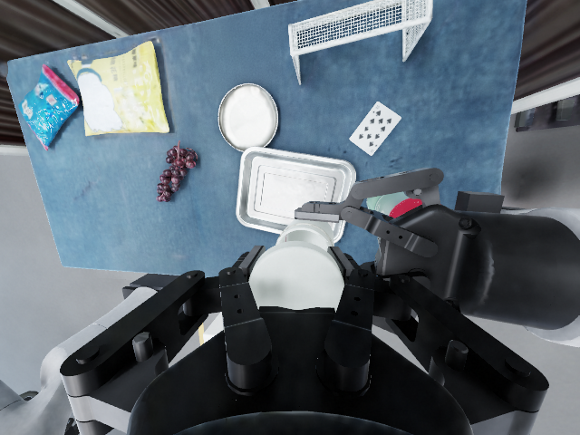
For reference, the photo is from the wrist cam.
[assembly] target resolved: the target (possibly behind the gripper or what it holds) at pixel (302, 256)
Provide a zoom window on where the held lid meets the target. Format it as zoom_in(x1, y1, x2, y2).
zoom_in(210, 190, 390, 370)
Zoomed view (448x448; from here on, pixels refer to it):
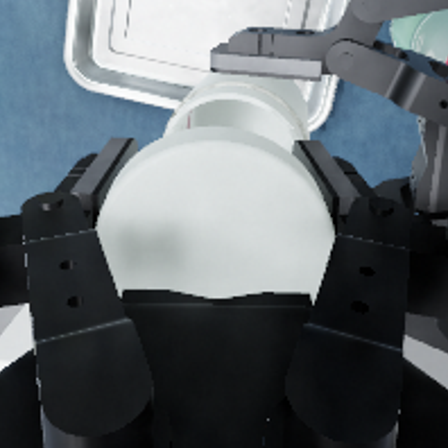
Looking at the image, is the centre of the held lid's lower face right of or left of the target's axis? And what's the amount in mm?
Right, 2.3 mm
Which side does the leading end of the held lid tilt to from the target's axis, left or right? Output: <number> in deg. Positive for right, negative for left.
-10
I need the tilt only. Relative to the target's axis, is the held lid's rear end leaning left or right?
Right
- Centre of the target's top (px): (230,164)
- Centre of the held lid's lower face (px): (214,232)
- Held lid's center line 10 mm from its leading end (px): (214,256)
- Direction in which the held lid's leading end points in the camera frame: [0.03, -0.23, 0.97]
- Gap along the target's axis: 39.1 mm
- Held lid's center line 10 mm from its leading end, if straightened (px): (205,255)
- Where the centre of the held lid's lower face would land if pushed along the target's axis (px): (237,166)
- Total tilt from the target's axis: 10 degrees
